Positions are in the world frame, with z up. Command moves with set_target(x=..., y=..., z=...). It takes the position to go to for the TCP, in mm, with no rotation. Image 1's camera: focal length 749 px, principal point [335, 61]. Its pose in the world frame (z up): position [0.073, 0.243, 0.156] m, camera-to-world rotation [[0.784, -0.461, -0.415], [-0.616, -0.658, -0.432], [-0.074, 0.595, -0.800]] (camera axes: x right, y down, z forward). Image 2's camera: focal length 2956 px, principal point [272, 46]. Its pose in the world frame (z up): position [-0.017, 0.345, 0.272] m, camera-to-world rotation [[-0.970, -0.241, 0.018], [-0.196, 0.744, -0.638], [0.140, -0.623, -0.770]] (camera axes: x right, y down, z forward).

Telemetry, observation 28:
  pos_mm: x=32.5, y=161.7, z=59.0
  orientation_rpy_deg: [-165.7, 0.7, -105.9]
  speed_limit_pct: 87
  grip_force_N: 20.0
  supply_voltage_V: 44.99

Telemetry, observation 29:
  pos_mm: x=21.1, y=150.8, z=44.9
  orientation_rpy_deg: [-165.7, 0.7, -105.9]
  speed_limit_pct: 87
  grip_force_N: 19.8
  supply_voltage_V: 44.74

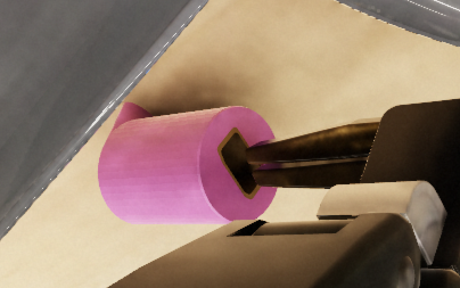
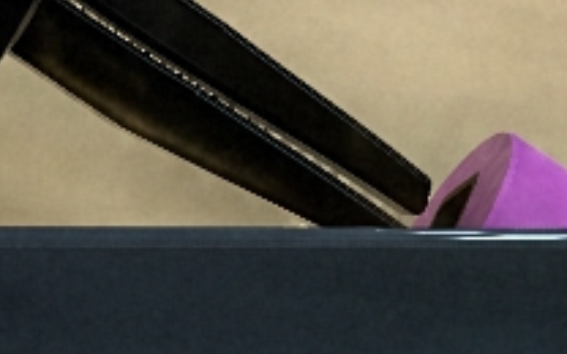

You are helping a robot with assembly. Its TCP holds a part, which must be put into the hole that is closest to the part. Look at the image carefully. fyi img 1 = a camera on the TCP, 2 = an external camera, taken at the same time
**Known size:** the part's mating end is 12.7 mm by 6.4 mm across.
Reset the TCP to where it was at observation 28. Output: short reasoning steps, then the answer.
Now at x=21.1, y=150.8, z=44.9
Move by x=11.4, y=10.9, z=14.1
x: 21.1 + 11.4 = 32.5
y: 150.8 + 10.9 = 161.7
z: 44.9 + 14.1 = 59.0
Answer: set_target(x=32.5, y=161.7, z=59.0)
